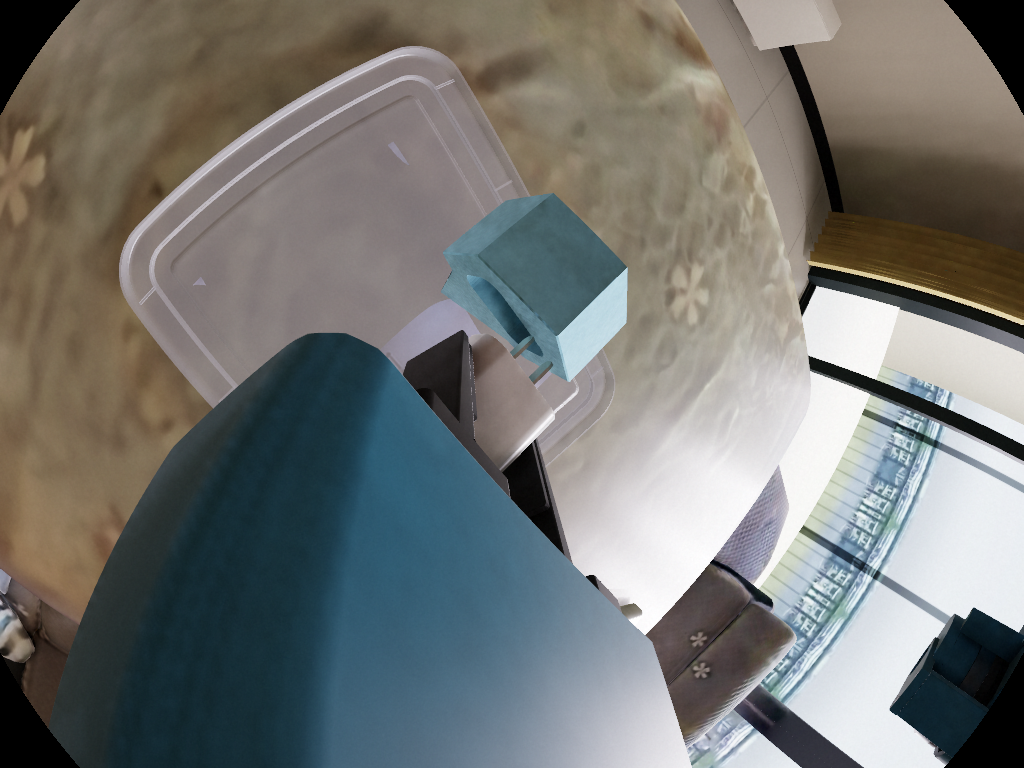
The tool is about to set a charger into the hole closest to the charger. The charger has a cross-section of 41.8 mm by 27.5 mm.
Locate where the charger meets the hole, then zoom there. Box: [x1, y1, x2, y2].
[430, 200, 690, 460]
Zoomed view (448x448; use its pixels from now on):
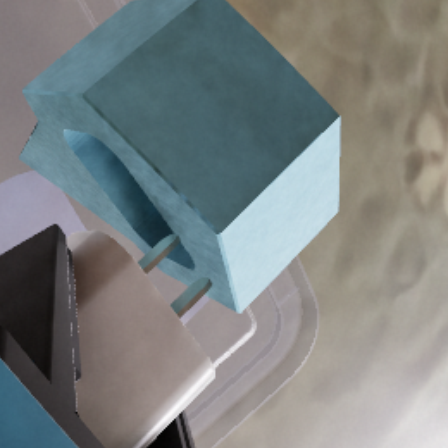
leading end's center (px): (192, 257)
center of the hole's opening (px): (128, 200)
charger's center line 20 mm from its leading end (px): (130, 317)
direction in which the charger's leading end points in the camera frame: [0.70, -0.67, 0.26]
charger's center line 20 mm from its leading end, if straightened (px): (129, 319)
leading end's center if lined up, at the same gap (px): (125, 203)
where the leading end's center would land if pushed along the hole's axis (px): (196, 253)

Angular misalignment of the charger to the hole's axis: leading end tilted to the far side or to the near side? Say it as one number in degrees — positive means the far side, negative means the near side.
7.8

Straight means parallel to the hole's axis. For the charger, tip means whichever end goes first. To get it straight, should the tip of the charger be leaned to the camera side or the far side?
Lean it 7.8° to the camera side.

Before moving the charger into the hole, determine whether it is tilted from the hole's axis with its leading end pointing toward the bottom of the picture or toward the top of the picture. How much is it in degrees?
1.3° down

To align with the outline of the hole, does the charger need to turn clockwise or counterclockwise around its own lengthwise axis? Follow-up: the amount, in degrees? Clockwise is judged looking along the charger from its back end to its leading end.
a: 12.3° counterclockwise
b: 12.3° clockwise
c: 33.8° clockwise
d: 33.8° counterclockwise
b

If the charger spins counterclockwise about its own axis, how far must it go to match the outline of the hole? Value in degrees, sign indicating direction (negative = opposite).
-12.3

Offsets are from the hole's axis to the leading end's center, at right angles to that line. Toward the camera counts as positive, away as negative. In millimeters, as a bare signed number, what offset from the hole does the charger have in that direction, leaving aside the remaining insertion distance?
11.5

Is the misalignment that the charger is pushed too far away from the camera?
No

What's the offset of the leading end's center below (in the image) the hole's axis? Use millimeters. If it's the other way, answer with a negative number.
19.9

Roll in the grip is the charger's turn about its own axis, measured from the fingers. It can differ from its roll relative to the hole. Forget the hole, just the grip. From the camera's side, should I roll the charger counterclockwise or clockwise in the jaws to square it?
clockwise

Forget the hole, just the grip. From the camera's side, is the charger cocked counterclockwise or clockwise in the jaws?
counterclockwise
